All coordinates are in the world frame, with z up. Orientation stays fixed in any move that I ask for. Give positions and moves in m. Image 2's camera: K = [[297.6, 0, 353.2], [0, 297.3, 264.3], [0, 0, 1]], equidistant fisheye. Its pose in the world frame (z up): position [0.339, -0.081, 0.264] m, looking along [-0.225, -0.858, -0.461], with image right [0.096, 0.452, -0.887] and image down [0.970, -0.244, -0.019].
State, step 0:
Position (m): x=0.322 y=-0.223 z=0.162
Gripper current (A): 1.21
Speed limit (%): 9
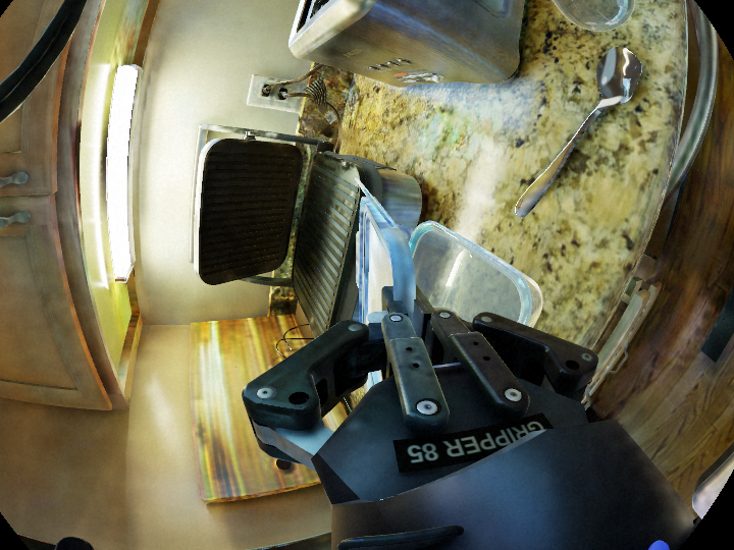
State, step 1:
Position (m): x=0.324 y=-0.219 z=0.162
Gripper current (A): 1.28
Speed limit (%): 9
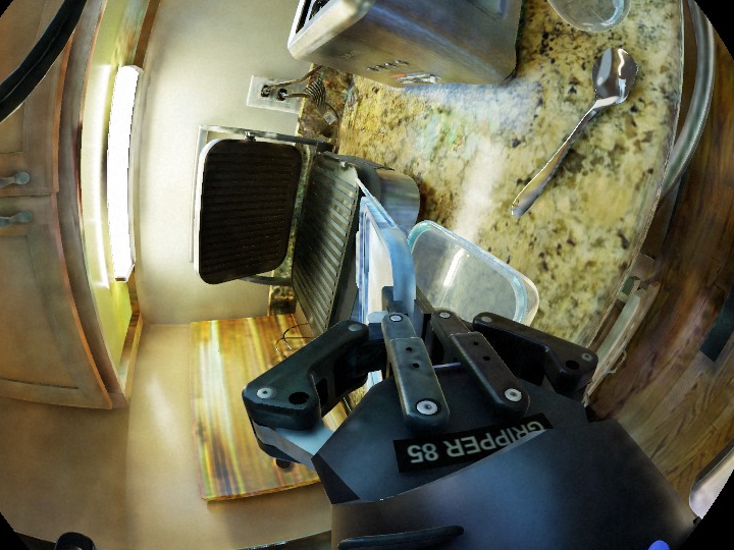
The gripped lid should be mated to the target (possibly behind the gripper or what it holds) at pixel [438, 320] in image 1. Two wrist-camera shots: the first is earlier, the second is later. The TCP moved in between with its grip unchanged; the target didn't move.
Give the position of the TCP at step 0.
x=0.322 y=-0.223 z=0.162
